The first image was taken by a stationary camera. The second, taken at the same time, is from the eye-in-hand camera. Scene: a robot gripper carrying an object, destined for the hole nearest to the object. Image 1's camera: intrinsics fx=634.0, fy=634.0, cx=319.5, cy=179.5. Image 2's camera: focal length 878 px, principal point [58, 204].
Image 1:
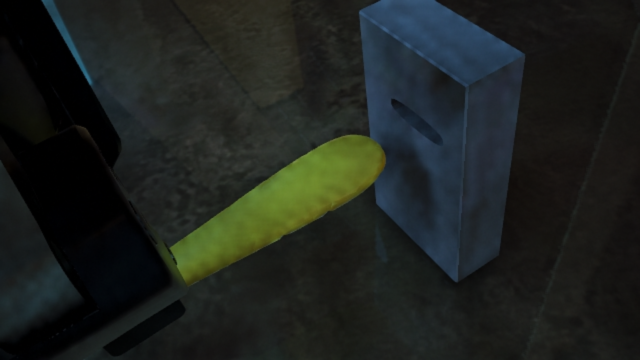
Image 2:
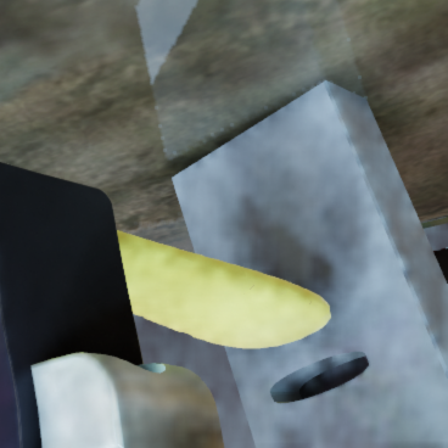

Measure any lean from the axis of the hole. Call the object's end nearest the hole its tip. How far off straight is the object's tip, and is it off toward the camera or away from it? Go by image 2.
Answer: 2°, toward the camera
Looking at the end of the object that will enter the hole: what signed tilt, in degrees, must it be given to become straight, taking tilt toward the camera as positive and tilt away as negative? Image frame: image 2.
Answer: -2°
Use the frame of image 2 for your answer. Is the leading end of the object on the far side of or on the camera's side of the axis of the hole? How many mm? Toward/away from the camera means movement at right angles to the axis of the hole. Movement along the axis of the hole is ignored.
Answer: 2.5 mm to the camera's side
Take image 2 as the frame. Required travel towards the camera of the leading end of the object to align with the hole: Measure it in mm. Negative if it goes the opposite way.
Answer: -2.5
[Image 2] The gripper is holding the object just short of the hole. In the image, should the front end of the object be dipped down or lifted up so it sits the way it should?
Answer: up
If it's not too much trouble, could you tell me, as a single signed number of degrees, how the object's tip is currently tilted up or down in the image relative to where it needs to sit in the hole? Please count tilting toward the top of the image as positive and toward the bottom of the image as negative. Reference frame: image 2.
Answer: -7°
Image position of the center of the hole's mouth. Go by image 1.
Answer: [416, 121]
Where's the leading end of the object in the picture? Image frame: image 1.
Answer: [378, 144]
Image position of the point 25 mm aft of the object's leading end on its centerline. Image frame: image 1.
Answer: [307, 190]
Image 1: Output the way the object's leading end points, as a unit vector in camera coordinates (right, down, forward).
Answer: [0.83, -0.53, 0.19]
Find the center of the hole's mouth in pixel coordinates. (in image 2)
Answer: [317, 378]
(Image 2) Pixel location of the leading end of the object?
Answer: [304, 332]
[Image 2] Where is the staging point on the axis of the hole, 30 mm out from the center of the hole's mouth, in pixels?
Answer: [231, 376]
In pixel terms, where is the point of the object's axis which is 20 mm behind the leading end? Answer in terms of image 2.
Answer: [244, 313]
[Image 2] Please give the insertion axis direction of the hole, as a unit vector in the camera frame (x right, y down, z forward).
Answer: [0.72, 0.14, 0.68]
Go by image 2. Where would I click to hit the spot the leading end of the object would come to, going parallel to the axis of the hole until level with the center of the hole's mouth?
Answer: [328, 334]
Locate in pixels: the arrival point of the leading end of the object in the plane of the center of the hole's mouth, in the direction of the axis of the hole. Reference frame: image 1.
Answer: [404, 130]
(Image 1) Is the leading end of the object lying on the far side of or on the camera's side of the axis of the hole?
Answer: Far side
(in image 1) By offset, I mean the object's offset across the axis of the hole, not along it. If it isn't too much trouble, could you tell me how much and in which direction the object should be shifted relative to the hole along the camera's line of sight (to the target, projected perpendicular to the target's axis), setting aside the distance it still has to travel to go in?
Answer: 9.2 mm toward the camera
